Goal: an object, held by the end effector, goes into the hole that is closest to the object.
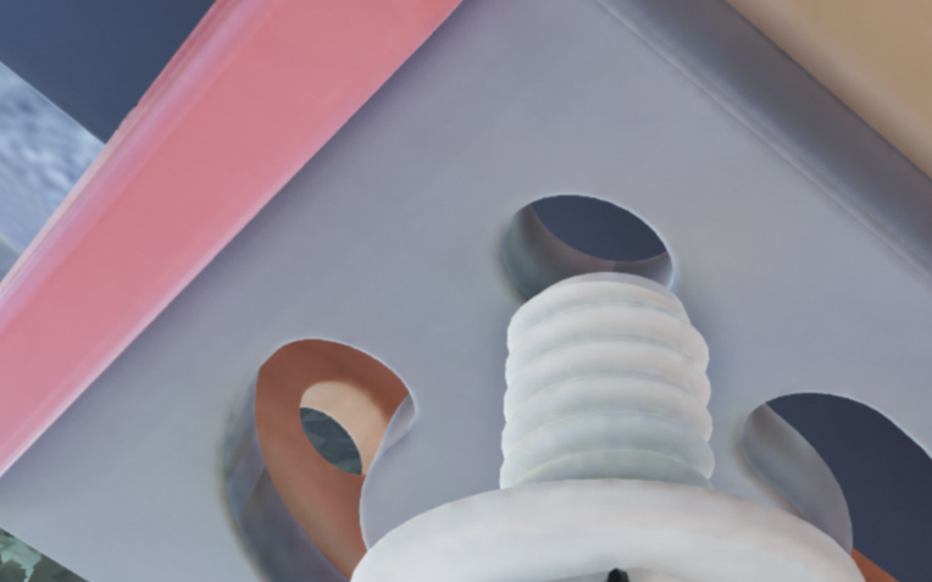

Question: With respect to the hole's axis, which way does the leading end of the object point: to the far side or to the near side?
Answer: Near side

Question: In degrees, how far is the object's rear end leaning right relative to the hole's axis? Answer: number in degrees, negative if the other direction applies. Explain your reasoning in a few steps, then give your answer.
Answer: Leading end at (601, 318)
20 mm back along its center line: (600, 559)
If it were straight, that would be at (530, 530)
The difference has a component of 76.3 px right
At about 14.95 px/mm, that's 76.3 / 14.95 = 5.1 mm
Its rear end leans asin(5.1 / 20) = 15° that way, so its leading end points left
So: 15

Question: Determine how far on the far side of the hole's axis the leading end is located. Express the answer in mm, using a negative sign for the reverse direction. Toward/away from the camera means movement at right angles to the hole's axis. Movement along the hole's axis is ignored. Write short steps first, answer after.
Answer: Leading end at (601, 318), hole at (585, 265)
Gap along the axis ≈ 14.5 mm
Pushed straight in, it lands at (642, 195)
Its miss has a component of 84.7 px to the near side
Scale that way ≈ 8.31 px/mm
Offset = 84.7 / 8.31 = 10.2 mm
So: -10.2

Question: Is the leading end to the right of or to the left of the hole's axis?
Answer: Right
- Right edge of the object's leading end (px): (688, 329)
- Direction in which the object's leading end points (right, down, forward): [0.01, -0.77, 0.64]
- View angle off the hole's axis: 46°
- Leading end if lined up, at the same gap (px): (542, 387)
